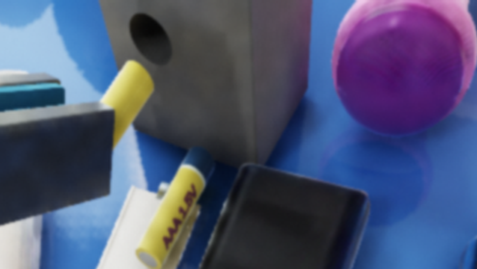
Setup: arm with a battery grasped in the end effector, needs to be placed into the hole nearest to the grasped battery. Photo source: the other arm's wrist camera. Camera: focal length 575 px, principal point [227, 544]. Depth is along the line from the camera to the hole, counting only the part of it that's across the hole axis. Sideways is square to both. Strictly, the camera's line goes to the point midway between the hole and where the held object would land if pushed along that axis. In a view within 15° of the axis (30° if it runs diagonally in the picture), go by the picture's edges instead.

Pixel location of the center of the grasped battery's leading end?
[140, 76]
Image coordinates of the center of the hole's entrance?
[150, 40]
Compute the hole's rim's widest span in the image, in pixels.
59 px
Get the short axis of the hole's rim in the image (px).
33 px
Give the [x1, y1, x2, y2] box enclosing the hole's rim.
[129, 13, 172, 65]
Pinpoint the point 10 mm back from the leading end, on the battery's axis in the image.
[123, 102]
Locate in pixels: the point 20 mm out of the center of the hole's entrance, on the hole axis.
[119, 90]
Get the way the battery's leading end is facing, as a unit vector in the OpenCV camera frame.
[0.54, -0.84, 0.03]
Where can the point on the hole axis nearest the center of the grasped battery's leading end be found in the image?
[137, 62]
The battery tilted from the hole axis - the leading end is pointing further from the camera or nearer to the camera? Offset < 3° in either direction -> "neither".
nearer
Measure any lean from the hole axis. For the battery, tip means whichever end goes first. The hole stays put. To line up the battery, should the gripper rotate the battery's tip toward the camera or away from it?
Rotate the tip 8° away from the camera.
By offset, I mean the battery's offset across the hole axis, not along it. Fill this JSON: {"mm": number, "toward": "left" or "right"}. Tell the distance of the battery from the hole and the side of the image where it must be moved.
{"mm": 2.7, "toward": "left"}
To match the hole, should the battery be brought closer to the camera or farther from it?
Closer
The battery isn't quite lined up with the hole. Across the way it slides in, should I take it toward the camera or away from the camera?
toward
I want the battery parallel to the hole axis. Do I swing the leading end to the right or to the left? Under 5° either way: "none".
none
